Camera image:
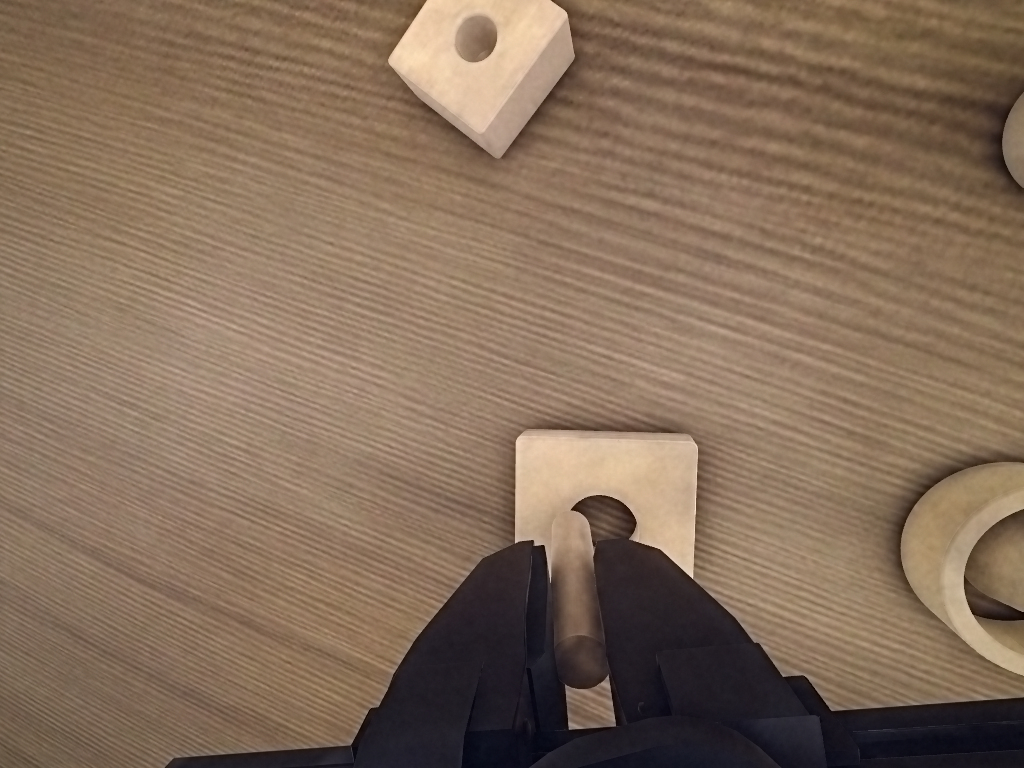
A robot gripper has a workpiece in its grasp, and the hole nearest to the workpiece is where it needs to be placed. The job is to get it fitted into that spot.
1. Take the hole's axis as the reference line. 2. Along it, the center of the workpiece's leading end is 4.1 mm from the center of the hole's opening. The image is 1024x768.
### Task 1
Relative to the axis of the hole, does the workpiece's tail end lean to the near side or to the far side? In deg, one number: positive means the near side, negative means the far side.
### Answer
-1

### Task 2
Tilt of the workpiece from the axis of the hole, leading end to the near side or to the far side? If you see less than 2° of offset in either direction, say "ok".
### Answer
ok

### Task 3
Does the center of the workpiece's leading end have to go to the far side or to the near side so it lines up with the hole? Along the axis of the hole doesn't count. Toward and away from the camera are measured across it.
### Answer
Far side

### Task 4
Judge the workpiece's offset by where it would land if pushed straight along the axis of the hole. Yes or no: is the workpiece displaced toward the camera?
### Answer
Yes

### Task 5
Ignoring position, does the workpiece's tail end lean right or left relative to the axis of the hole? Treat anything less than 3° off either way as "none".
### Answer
Right
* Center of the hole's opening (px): (601, 531)
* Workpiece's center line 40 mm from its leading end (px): (578, 635)
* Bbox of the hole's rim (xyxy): [564, 495, 638, 565]
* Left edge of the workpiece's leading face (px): (552, 523)
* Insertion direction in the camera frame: [0.22, -0.10, 0.97]
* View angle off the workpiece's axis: 24°
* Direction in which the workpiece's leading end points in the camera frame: [0.09, -0.14, 0.99]
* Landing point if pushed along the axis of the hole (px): (572, 520)
